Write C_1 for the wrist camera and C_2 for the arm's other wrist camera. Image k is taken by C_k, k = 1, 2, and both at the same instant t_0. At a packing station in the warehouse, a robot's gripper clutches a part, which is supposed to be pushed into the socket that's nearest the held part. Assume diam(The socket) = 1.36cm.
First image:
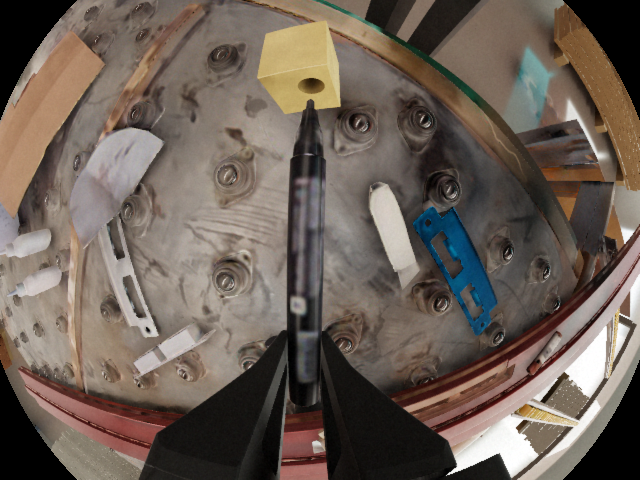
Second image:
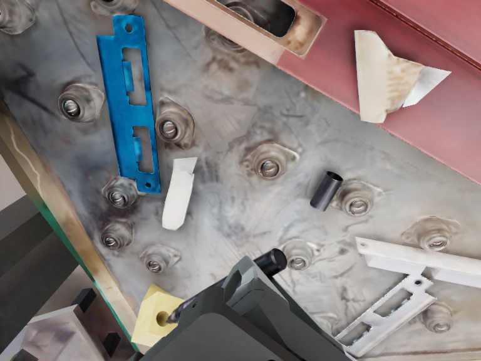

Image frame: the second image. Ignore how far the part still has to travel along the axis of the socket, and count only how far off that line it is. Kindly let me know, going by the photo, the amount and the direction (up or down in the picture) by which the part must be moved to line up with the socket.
Up, 4.3 mm
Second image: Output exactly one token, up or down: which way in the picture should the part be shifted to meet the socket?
up
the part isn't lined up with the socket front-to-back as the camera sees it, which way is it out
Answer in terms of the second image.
forward, toward the camera
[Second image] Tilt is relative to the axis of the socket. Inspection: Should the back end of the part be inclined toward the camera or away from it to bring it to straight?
The back end should be inclined 3.0° toward the camera.
